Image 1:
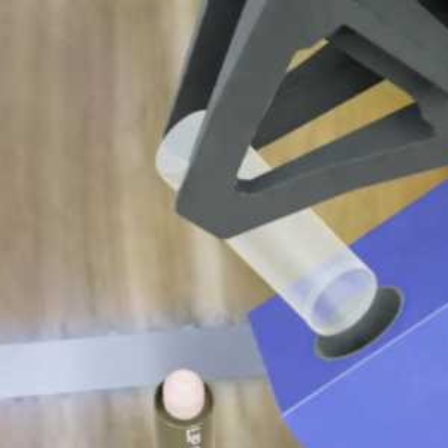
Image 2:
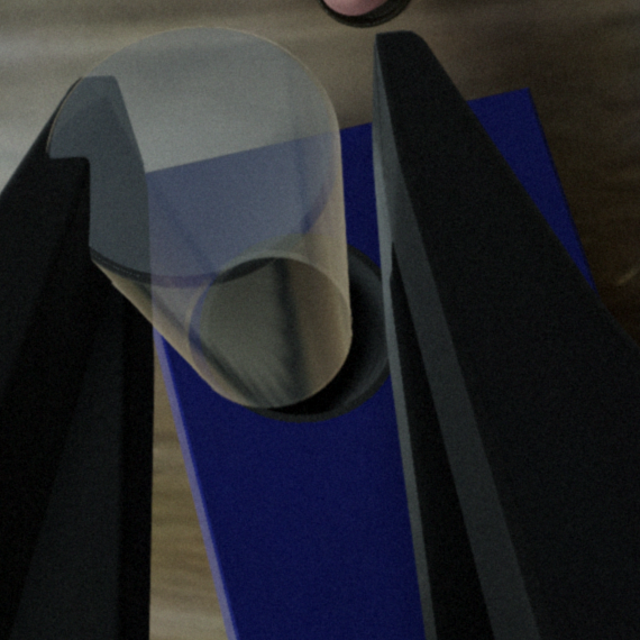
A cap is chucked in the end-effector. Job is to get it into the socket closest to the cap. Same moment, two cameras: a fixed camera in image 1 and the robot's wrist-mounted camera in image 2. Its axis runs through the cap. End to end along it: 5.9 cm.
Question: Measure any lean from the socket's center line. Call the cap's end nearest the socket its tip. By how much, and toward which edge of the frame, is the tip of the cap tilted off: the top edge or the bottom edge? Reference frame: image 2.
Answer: 3° toward the bottom edge
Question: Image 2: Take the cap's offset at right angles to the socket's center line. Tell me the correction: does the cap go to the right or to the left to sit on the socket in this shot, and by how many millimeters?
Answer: To the right, 5.4 millimeters
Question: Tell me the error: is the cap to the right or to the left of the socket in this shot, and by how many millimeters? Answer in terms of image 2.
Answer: To the left, 5.4 millimeters
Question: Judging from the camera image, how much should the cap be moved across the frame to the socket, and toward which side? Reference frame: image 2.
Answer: 5.4 mm toward the right
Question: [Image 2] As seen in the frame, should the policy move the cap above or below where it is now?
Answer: Above
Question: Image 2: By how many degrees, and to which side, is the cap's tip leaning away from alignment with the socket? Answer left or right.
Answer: 10 degrees, right
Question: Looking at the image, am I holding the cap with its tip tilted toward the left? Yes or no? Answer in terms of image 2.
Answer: No
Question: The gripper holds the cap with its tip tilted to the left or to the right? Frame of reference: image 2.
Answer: The tip is tilted to the right.
